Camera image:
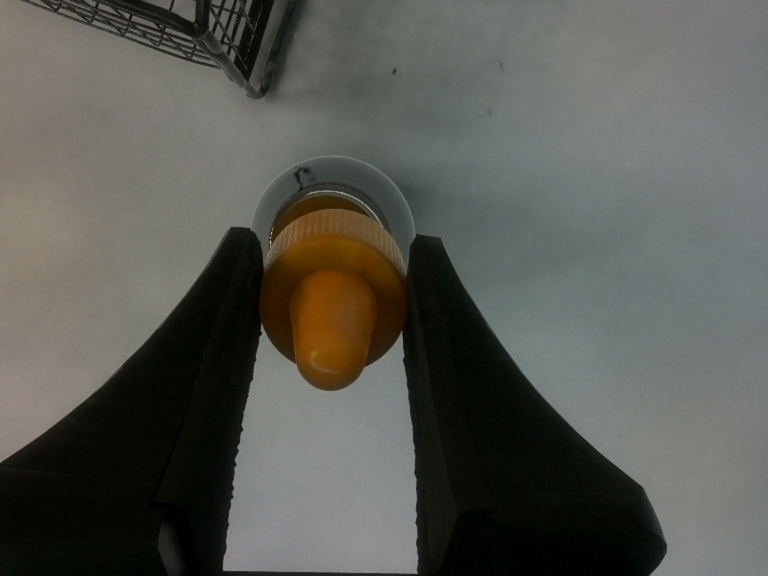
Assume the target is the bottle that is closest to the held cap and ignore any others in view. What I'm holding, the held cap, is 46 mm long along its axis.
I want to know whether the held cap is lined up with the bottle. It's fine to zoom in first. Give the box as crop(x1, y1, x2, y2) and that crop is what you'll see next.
crop(210, 170, 470, 430)
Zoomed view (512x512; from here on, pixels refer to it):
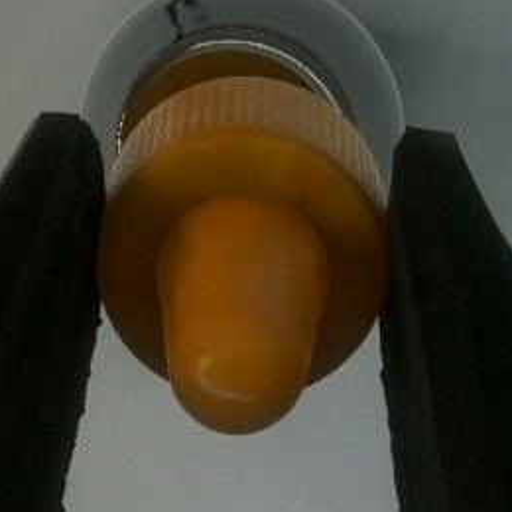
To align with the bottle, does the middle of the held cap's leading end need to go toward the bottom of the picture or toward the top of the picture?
Up
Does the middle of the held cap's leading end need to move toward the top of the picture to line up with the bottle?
Yes
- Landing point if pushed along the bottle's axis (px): (247, 204)
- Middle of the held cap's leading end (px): (246, 209)
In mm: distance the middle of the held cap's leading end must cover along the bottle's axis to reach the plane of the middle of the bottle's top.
Hard to tell when looking along the axis: probably 0 to 14 mm. A look from the side would settle it.
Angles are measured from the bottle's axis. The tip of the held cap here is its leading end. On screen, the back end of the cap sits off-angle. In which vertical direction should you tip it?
Up
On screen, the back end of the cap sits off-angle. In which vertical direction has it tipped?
Down
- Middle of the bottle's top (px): (230, 156)
